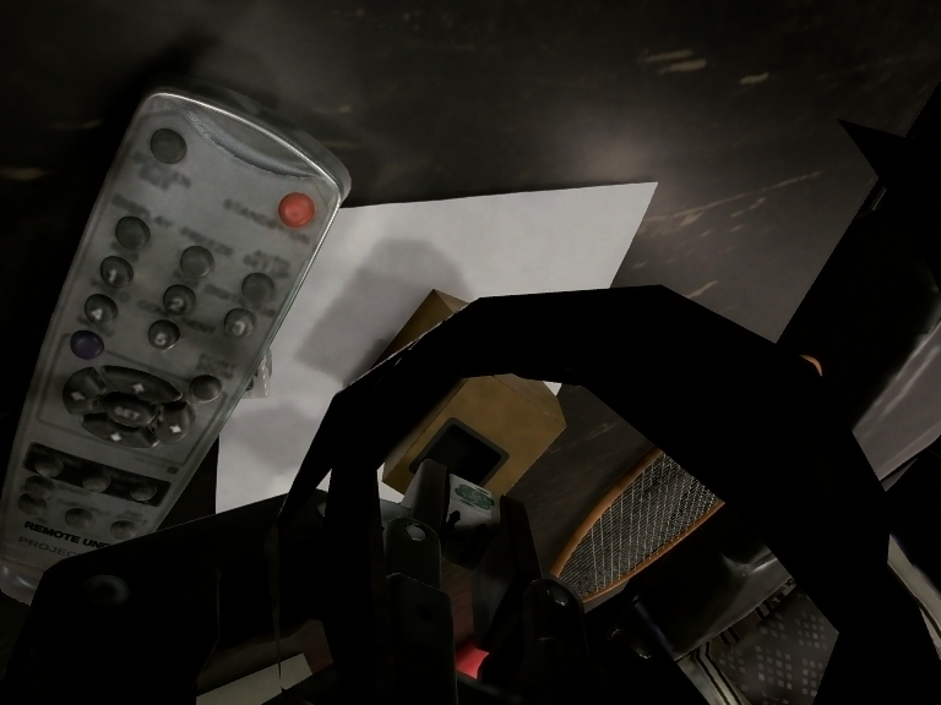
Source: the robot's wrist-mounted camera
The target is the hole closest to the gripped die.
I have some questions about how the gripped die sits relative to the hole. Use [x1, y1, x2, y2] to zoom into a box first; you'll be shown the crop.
[350, 360, 550, 560]
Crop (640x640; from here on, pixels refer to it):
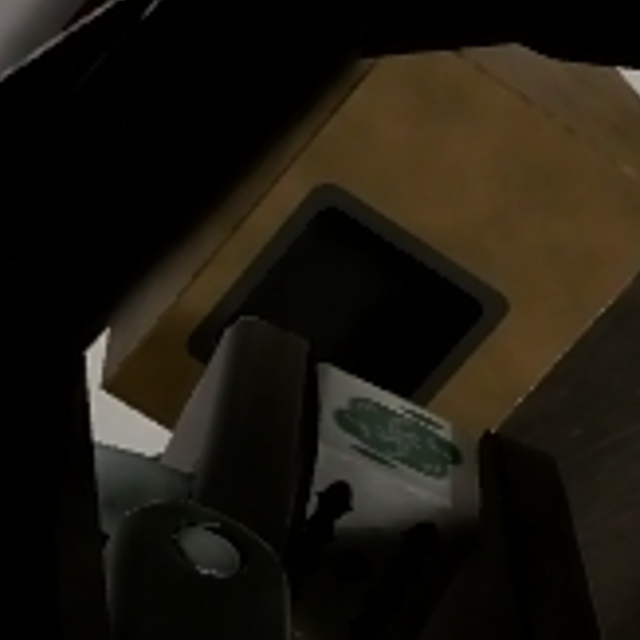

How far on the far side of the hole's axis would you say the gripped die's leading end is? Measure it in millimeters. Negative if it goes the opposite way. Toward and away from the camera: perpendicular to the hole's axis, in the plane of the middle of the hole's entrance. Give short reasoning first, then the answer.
Leading end at (355,467), hole at (347,326)
Gap along the axis ≈ 25.9 mm
Pushed straight in, it lands at (349,312)
Its miss has a component of 14.2 px to the near side
Scale that way ≈ 8.96 px/mm
Offset = 14.2 / 8.96 = 1.6 mm
Answer: -1.6

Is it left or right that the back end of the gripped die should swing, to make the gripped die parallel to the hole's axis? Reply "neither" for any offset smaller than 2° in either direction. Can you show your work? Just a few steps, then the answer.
Leading end at (355,467)
10 mm back along its center line: (355,526)
If it were straight, that would be at (357,538)
The difference has a component of 2.1 px left
At about 12.32 px/mm, that's 2.1 / 12.32 = 0.2 mm
Its back end leans asin(0.2 / 10) = 1° that way, so its leading end points right
Answer: neither

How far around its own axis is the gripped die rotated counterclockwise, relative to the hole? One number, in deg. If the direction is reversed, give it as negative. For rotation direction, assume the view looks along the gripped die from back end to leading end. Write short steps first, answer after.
Across its leading end, its midline runs from (272,428) to (437,506)
Matched to the hole, that would run from (280,416) to (429,517)
So it's rolled about 9° counterclockwise
Answer: +9

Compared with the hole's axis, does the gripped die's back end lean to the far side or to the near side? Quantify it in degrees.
near side, 7°

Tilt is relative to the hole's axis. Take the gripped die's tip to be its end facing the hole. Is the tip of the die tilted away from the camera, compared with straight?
Yes

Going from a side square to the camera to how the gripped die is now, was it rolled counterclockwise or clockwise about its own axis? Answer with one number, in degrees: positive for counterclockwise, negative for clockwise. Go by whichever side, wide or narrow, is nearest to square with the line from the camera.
-28
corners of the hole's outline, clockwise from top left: (327,201), (489,308), (366,445), (205,344)
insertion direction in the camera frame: [-0.03, -0.38, 0.93]
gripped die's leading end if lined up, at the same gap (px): (353,483)
